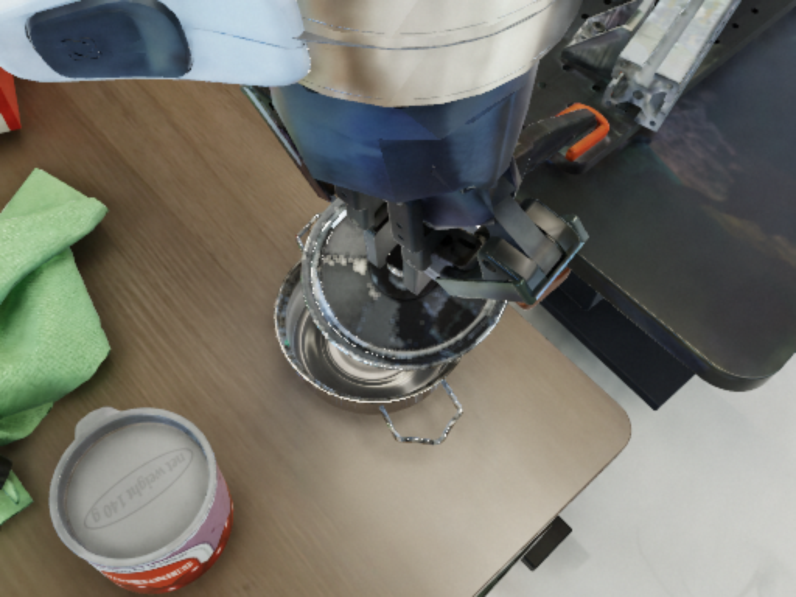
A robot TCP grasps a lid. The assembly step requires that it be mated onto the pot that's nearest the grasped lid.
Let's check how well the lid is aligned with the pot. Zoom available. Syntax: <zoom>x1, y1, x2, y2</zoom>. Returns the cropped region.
<zoom>180, 70, 590, 480</zoom>
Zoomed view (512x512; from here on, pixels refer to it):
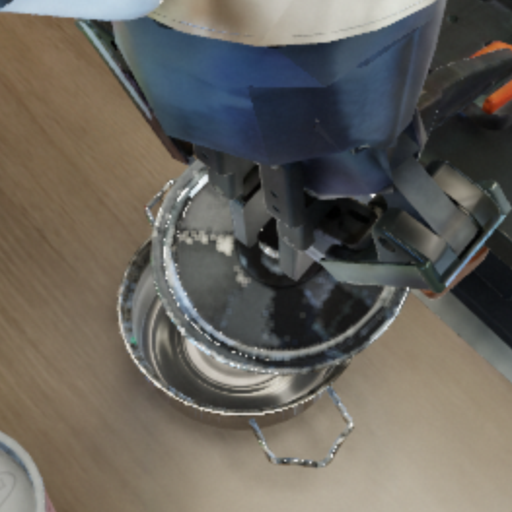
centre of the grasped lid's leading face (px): x=283, y=247
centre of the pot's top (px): x=242, y=301
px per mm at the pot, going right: 2.5
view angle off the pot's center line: 30.7°
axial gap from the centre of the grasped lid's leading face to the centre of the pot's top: 36.3 mm
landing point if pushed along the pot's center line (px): x=277, y=297
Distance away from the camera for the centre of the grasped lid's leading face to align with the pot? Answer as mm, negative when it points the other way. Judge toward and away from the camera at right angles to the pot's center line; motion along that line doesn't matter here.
-3.5
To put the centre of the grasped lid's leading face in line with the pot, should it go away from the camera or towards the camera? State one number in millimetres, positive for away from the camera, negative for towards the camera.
-3.5
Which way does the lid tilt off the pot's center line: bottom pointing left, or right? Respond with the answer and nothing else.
right
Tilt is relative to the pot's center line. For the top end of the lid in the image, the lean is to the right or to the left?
left
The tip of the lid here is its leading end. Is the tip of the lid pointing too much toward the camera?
No
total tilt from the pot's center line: 13.6°
